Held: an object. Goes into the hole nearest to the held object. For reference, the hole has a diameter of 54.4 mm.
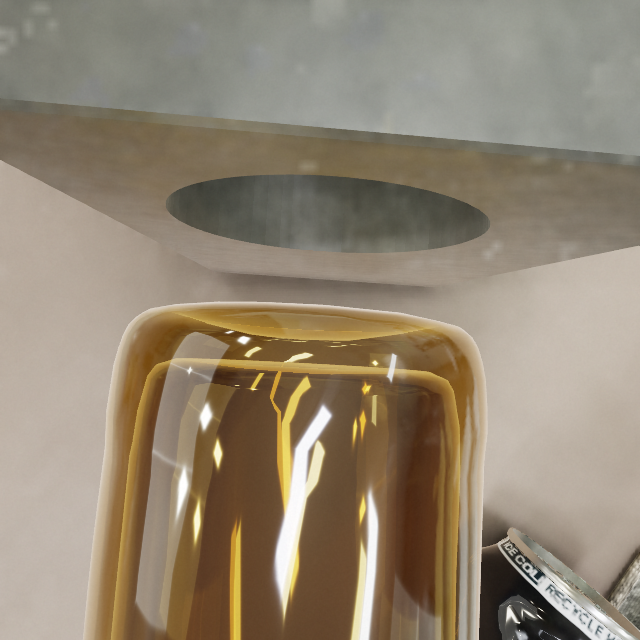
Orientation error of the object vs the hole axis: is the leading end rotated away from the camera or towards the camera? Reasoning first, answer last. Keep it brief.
If it were straight, the object would be seen about 91° from end-on
It's seen about 85° from end-on
Its tail end leans 91 - 85 = 6° towards the camera, so its leading end points away from the camera
So: Away
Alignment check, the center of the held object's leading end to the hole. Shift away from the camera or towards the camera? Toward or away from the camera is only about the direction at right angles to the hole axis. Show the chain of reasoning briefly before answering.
Leading end at (305, 320), hole at (325, 227)
Gap along the axis ≈ 16.8 mm
Pushed straight in, it lands at (312, 214)
Its miss has a component of 12.6 px towards the camera
Scale that way ≈ 1.36 px/mm
Offset = 12.6 / 1.36 = 9.3 mm
So: Away
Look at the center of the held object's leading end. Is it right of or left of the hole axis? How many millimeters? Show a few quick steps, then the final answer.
Leading end at (305, 320), hole at (325, 227)
Gap along the axis ≈ 16.8 mm
Pushed straight in, it lands at (312, 214)
Its miss has a component of 14.3 px left
Scale that way ≈ 5.93 px/mm
Offset = 14.3 / 5.93 = 2.4 mm
So: Left, 2.4 mm
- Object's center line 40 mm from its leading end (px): (289, 587)
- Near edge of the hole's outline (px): (332, 176)
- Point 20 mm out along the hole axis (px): (318, 338)
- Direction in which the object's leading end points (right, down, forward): [0.06, -0.99, 0.09]
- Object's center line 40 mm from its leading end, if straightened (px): (288, 572)
